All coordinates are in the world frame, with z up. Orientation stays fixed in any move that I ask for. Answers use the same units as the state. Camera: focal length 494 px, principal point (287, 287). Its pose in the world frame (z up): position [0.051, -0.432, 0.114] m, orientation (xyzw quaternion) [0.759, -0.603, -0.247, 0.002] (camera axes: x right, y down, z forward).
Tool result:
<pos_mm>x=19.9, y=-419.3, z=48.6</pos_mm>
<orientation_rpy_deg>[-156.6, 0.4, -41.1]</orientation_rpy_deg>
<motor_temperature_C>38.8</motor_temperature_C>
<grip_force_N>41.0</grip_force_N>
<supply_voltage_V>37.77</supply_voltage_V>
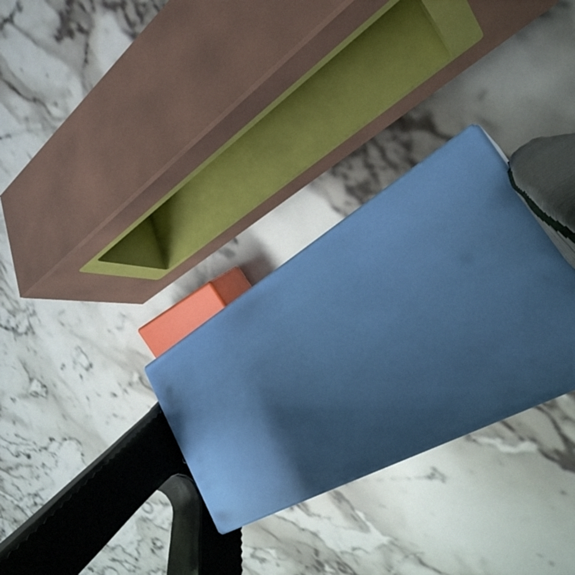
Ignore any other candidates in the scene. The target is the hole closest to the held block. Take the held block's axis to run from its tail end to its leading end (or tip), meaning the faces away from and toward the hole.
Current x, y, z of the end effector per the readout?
x=19.9, y=-419.3, z=48.6
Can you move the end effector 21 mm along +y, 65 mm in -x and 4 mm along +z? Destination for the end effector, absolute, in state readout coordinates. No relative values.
x=-45.1, y=-398.3, z=52.6
